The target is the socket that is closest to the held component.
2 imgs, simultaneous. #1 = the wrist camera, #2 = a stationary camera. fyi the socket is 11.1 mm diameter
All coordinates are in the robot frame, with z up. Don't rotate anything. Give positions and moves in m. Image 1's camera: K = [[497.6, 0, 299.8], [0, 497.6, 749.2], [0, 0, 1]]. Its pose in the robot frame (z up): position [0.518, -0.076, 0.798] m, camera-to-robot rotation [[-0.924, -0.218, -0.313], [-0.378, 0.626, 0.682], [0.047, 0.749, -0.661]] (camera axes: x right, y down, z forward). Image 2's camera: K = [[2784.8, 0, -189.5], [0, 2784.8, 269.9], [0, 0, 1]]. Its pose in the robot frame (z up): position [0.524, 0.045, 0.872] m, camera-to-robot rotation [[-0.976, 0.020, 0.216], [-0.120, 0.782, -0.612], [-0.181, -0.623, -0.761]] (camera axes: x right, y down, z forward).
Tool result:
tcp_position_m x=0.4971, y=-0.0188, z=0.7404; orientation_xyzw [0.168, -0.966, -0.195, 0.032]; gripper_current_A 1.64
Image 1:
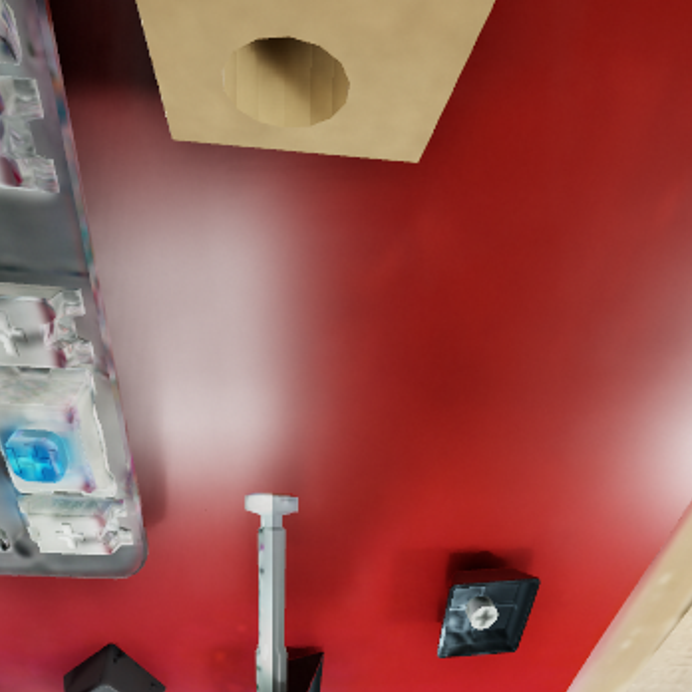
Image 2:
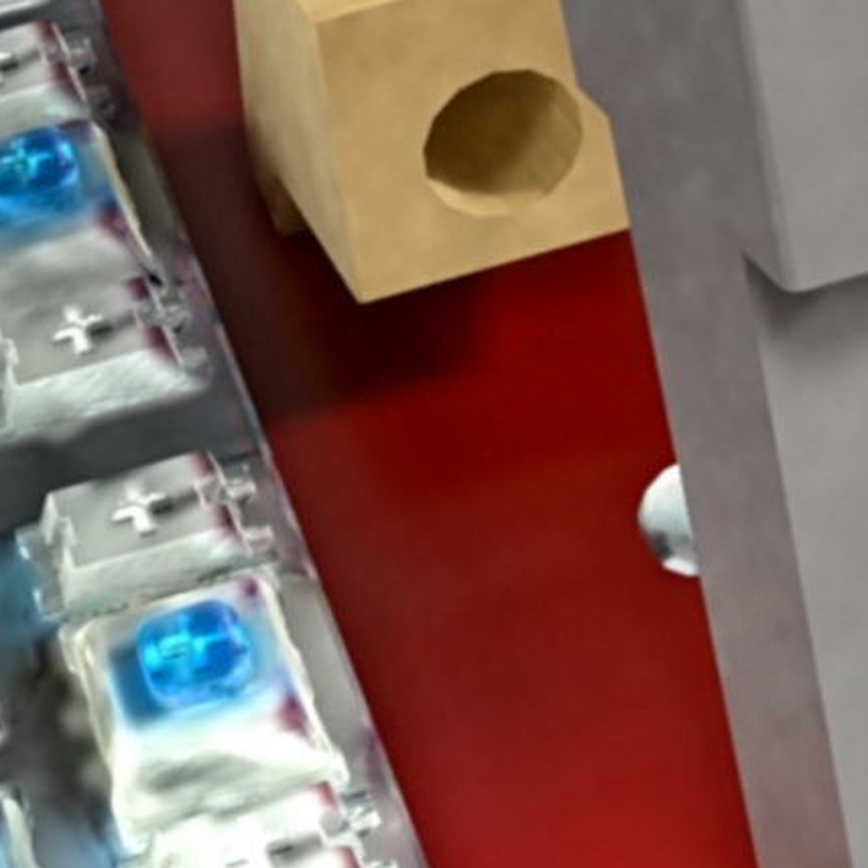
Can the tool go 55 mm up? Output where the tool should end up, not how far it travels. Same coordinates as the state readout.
x=0.4971, y=-0.0188, z=0.7954

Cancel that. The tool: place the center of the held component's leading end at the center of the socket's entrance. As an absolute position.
x=0.5070, y=-0.0501, z=0.7375
